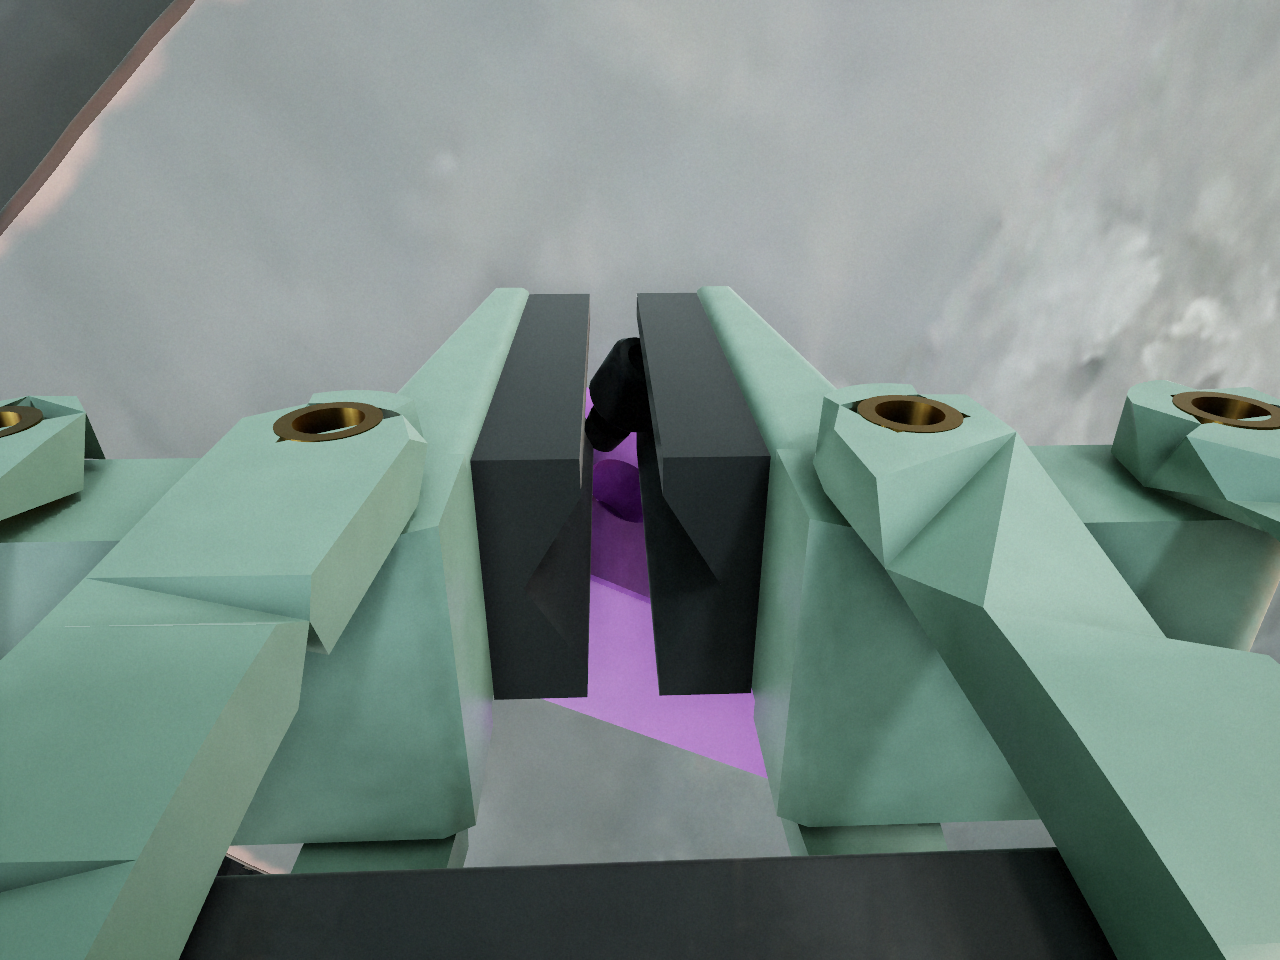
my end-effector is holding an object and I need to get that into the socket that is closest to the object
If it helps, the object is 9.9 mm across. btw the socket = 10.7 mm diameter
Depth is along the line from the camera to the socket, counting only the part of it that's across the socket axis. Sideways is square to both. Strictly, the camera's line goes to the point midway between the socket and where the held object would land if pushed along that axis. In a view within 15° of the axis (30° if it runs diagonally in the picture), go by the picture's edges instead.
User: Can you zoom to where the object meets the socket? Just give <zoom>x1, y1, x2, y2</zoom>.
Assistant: <zoom>500, 350, 720, 570</zoom>
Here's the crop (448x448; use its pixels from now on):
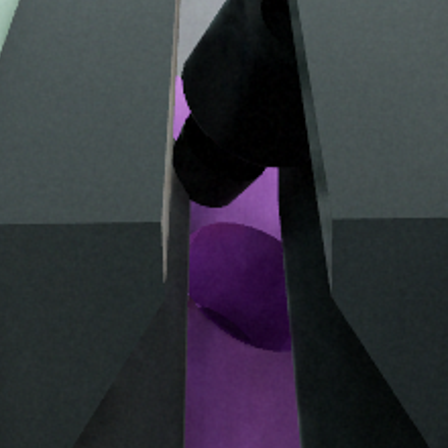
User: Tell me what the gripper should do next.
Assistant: Move the object 6.8 mm right and 1.5 mm closer to the camera. Then push it straight in.
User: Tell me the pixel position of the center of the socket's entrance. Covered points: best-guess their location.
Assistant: [254, 285]
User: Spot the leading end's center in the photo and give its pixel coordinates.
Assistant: [199, 181]
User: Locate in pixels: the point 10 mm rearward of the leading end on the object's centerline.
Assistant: [274, 77]
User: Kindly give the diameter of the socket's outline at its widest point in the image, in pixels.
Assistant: 164
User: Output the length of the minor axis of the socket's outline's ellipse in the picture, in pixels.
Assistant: 106
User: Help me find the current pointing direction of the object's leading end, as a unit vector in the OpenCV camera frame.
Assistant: [-0.49, 0.60, 0.63]
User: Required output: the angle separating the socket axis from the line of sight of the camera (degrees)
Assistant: 50
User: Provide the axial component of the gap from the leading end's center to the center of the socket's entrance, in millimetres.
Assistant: 3.4
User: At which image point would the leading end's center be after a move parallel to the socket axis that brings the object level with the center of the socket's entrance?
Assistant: [177, 214]
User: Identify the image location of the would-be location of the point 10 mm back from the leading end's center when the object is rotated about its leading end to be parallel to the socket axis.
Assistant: [269, 73]
